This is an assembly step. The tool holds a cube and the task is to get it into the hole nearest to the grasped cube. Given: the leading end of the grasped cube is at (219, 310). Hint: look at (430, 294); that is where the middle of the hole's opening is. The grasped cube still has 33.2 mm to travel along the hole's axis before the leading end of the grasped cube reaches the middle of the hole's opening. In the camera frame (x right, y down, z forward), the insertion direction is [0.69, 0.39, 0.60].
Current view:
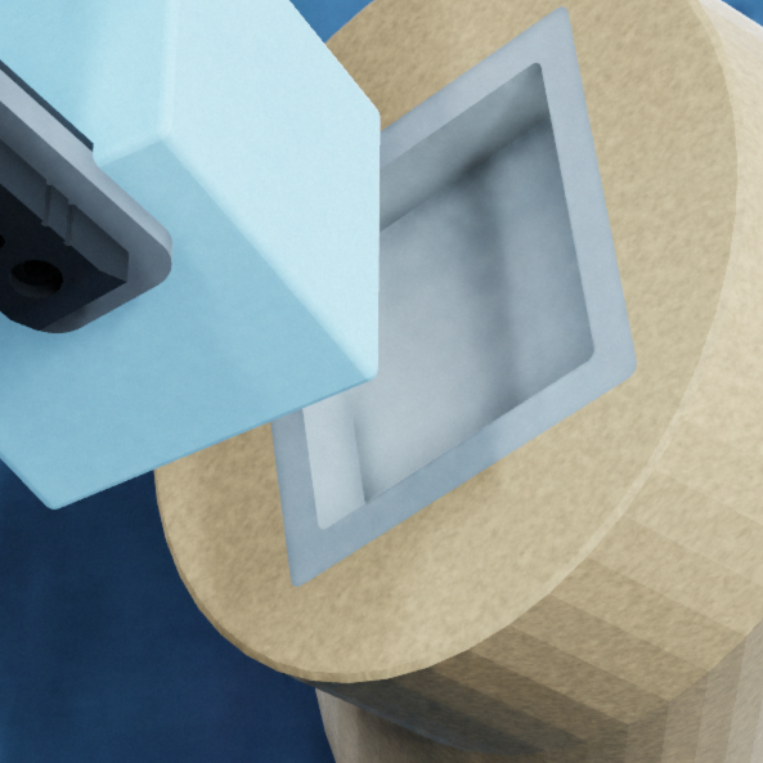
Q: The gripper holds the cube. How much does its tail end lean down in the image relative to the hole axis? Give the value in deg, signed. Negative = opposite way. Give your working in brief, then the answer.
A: Leading end at (219, 310)
10 mm back along its center line: (178, 264)
If it were straight, that would be at (165, 283)
The difference has a component of 22.9 px up in the image
At about 7.68 px/mm, that's 22.9 / 7.68 = 3.0 mm
Its tail end leans asin(3.0 / 10) = 17° that way, so its leading end points down in the image
Final answer: -17
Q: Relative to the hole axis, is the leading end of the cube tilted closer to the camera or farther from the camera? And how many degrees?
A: 0°
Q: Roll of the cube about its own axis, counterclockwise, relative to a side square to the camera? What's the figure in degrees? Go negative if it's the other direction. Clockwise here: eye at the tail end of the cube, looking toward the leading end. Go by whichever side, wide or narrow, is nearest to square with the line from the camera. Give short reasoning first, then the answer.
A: Across its leading end, its midline runs from (62, 377) to (382, 241)
Square to the camera, that would run from (76, 436) to (361, 185)
So it's rolled about 30° clockwise
Final answer: -30
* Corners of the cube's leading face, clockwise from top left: (73, 247), (383, 111), (381, 380), (50, 516)
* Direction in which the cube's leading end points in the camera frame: [0.52, 0.64, 0.57]
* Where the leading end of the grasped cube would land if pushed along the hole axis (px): (392, 398)
